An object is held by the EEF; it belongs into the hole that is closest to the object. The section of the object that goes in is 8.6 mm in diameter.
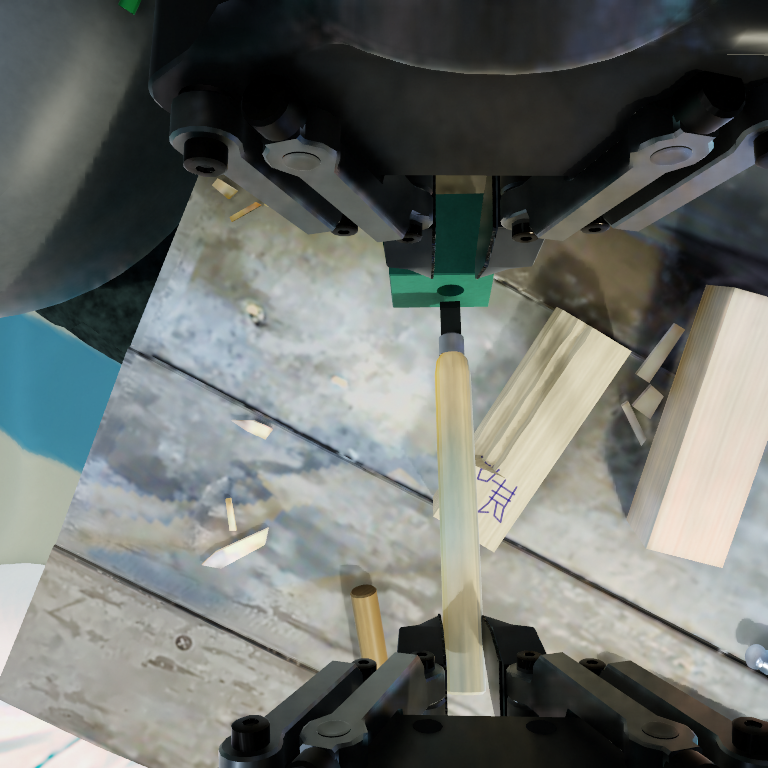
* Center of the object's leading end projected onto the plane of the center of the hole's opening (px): [449, 296]
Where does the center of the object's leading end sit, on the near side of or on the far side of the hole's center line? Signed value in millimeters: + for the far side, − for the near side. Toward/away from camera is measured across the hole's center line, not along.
5
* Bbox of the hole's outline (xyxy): [436, 284, 464, 296]
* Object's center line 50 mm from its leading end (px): [455, 440]
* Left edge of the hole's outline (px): [436, 290]
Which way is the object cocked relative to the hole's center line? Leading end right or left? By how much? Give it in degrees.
Left, 1°
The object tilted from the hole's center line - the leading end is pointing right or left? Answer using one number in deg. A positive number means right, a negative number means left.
-1
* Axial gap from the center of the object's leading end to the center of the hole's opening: 2 mm
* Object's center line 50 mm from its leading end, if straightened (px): [452, 439]
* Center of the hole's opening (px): [450, 290]
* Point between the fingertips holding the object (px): [460, 621]
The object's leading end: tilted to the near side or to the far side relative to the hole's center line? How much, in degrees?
Near side, 1°
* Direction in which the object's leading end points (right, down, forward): [-0.01, -0.95, 0.31]
